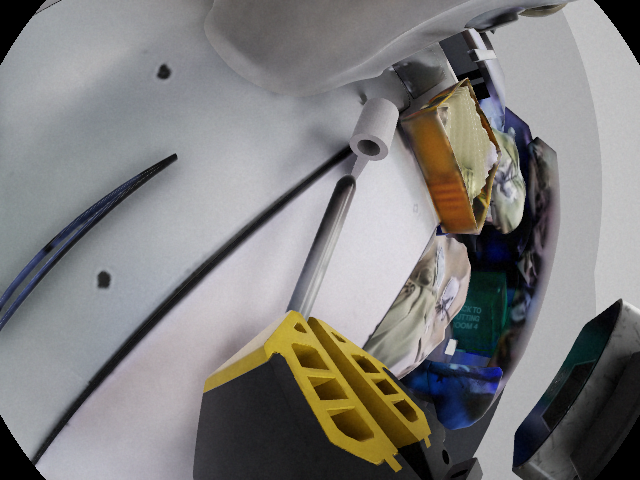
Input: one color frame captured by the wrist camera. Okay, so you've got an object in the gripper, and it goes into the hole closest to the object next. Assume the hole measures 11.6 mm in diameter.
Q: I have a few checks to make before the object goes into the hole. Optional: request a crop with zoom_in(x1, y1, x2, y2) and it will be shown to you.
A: zoom_in(310, 120, 430, 240)
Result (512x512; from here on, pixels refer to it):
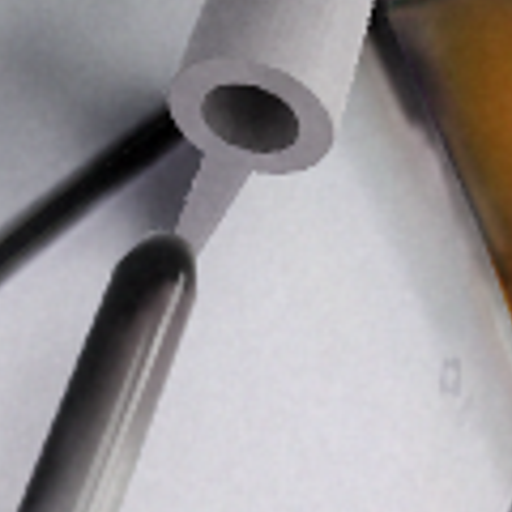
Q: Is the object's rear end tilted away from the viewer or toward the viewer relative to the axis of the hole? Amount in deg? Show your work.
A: If it were straight, the object would be seen about 58° from end-on
It's seen about 59° from end-on
Its rear end leans 59 - 58 = 1° away from the viewer, so its leading end points toward the viewer
So: Away, 1 degree
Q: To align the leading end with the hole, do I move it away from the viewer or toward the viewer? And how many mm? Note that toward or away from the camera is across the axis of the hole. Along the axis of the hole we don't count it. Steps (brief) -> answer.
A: Leading end at (169, 246), hole at (250, 119)
Gap along the axis ≈ 17.8 mm
Pushed straight in, it lands at (213, 127)
Its miss has a component of 20.2 px away from the viewer
Scale that way ≈ 5.39 px/mm
Offset = 20.2 / 5.39 = 3.7 mm
So: Toward, 3.7 mm
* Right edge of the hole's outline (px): (298, 137)
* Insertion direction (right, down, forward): [0.34, -0.90, 0.28]
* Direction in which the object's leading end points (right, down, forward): [0.35, -0.90, 0.26]
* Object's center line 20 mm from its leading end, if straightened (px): (110, 404)
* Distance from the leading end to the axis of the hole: 5.2 mm
